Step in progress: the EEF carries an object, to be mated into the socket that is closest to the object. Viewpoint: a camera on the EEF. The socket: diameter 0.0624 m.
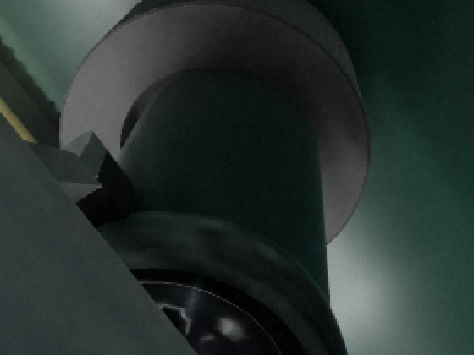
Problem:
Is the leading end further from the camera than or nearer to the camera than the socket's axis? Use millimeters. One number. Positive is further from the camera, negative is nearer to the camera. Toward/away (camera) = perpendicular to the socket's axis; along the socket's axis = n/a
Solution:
-5.8
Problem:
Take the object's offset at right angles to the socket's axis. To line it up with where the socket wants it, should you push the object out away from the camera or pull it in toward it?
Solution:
Push out
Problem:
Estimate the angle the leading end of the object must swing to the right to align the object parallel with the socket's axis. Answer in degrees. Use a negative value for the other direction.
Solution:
0
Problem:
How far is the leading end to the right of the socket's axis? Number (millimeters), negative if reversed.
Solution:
4.9
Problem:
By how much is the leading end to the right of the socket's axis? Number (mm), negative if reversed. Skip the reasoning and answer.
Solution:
4.9
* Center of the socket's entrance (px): [210, 154]
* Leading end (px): [227, 149]
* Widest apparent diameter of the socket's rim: 185 px
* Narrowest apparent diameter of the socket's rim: 163 px
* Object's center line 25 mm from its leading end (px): [217, 188]
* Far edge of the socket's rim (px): [191, 229]
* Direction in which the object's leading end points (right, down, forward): [0.12, -0.34, 0.93]
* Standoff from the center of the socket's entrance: 4.4 mm
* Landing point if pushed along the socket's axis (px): [228, 143]
